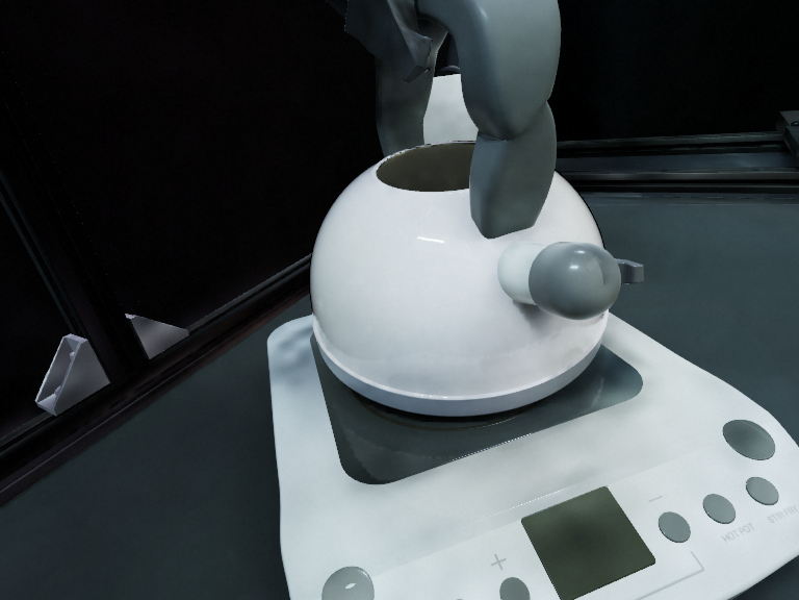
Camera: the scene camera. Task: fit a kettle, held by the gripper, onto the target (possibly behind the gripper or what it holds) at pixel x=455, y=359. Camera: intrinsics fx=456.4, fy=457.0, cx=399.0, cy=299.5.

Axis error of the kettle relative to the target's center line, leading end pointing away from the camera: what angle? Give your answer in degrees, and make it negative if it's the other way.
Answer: 7
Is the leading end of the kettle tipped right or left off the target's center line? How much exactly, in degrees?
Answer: 2° left
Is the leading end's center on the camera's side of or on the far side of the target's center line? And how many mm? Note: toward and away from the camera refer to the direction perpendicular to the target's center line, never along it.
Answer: 22 mm to the far side
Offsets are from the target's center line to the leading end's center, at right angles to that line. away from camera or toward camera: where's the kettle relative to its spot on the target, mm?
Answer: away from camera, 22 mm
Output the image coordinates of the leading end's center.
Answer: (454, 309)
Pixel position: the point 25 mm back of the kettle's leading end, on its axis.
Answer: (451, 262)
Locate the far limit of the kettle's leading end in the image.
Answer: (447, 244)
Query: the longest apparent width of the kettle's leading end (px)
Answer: 287
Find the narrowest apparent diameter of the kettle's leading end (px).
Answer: 174
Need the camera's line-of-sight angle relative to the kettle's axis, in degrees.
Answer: 54
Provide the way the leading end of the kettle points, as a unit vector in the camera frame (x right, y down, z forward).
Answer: [0.11, 0.82, 0.57]
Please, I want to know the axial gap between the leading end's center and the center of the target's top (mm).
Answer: 12
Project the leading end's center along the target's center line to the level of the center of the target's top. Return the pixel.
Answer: (456, 331)
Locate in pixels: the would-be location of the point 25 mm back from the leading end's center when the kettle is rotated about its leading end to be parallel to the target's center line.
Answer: (449, 258)
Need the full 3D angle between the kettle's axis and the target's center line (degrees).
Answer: 8
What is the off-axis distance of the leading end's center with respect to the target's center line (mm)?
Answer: 22
